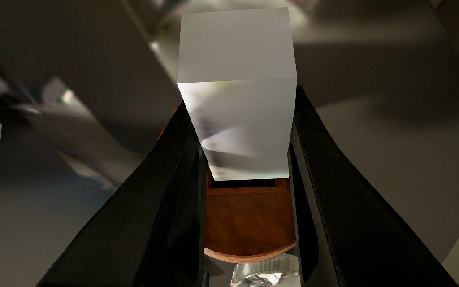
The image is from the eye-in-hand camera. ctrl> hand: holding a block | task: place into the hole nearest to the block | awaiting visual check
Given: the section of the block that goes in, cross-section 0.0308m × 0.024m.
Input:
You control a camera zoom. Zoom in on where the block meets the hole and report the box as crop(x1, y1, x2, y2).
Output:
crop(150, 0, 410, 260)
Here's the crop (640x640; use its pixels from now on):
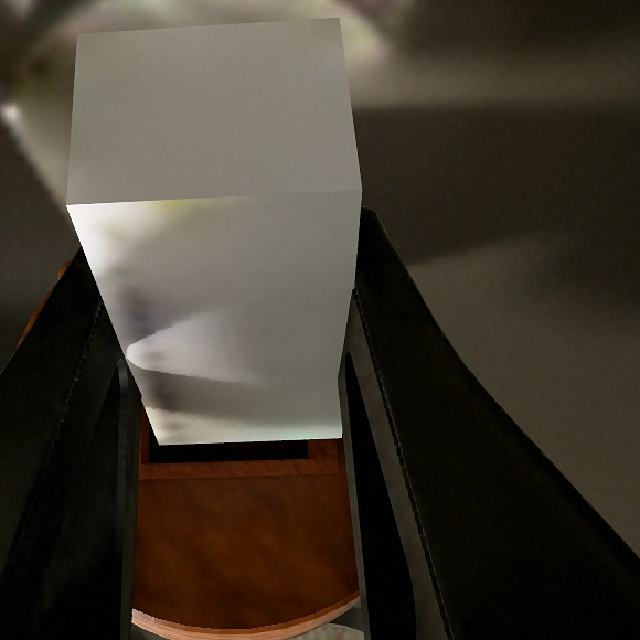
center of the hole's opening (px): [226, 396]
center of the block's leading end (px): [246, 376]
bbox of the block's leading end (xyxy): [158, 311, 341, 445]
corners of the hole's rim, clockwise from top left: [141, 339], [306, 333], [316, 458], [140, 464]
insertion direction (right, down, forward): [0.05, 0.40, 0.91]
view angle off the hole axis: 21 degrees
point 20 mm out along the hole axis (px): [224, 353]
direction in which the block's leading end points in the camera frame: [0.06, 0.45, 0.89]
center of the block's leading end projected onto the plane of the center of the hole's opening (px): [245, 398]
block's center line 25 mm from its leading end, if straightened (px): [248, 311]
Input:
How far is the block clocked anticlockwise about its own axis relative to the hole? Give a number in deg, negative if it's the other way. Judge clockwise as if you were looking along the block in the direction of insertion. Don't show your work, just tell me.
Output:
0
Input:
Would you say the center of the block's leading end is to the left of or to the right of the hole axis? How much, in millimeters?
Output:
3.6 mm right
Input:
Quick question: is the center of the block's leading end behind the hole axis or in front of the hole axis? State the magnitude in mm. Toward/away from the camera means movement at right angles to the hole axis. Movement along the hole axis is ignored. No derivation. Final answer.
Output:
0.2 mm in front
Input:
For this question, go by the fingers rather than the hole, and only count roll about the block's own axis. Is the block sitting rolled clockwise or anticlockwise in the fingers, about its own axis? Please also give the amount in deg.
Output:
1 degree anticlockwise
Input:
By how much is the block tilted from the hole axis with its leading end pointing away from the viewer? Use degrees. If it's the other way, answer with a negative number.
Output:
-3
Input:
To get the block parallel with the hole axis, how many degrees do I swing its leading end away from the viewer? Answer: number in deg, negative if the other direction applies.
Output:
+3
